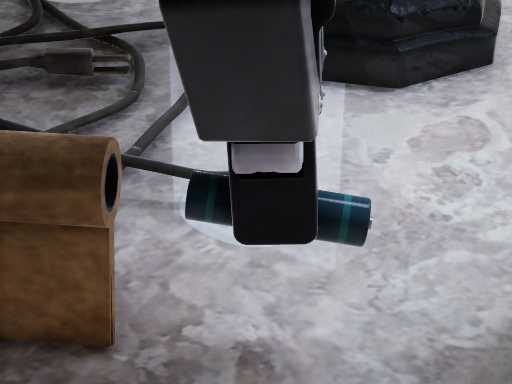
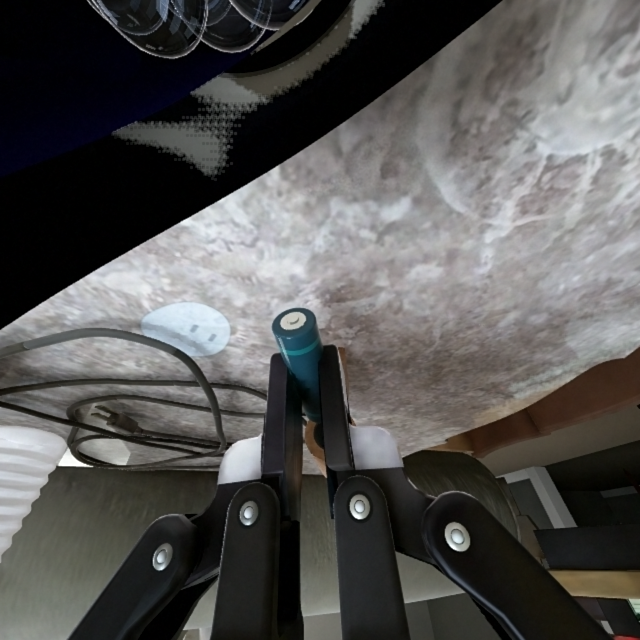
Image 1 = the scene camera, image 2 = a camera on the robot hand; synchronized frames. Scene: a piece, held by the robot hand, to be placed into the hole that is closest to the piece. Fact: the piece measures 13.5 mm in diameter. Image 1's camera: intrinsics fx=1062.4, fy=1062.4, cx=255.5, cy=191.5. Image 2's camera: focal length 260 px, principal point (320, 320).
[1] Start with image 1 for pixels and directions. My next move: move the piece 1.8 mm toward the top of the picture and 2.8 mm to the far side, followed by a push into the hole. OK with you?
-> No. That move goes the wrong way. Swing the piece's back end 5° toward the top of the picture and 5° to the near side, pivoting on its leading end. Shift the piece 1.8 mm toward the top of the picture and 2.8 mm to the near side. Then push it straight in.
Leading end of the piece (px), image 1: (187, 194)
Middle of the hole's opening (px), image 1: (111, 182)
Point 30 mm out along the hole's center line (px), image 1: (221, 189)
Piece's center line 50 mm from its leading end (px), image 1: (369, 223)
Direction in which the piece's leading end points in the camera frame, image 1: [-0.99, -0.16, 0.00]
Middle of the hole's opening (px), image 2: (330, 432)
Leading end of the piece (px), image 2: (320, 408)
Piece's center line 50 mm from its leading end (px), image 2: (292, 319)
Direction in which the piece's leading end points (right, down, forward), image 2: [0.17, 0.74, 0.65]
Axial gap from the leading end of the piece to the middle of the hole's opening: 20.4 mm
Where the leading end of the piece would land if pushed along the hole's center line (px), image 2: (326, 426)
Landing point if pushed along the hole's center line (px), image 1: (113, 189)
